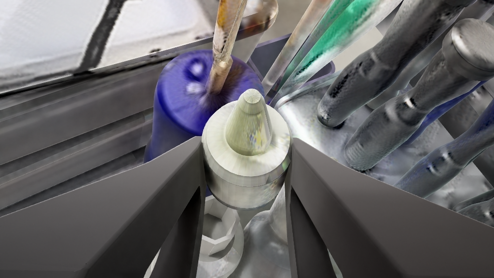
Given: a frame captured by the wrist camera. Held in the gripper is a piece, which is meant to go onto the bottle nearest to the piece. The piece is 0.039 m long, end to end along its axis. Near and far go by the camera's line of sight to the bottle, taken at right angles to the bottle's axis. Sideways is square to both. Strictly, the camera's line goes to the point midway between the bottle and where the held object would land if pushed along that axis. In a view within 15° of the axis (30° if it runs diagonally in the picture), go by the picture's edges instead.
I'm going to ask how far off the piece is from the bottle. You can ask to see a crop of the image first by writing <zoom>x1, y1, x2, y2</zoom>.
<zoom>110, 38, 350, 278</zoom>
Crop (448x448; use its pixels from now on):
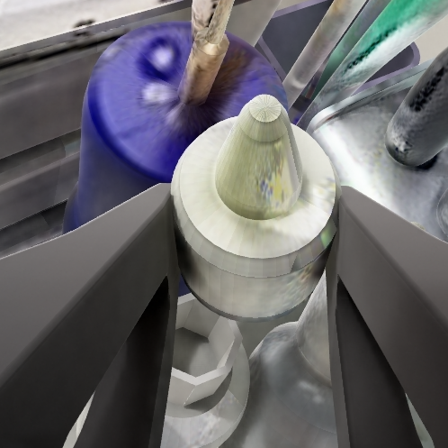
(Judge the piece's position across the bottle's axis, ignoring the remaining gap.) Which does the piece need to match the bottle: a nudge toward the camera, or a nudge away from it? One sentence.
It needs a nudge toward the camera.
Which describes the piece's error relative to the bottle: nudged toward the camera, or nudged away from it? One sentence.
It's nudged away from the camera.
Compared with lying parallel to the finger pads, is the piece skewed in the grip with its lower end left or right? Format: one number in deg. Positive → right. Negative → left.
-1
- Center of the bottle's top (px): x=195, y=337
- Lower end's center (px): x=250, y=251
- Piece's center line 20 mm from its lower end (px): x=253, y=188
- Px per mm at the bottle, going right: 5.3
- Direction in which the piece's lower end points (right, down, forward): [-0.03, 0.47, 0.88]
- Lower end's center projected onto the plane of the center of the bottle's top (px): x=209, y=326
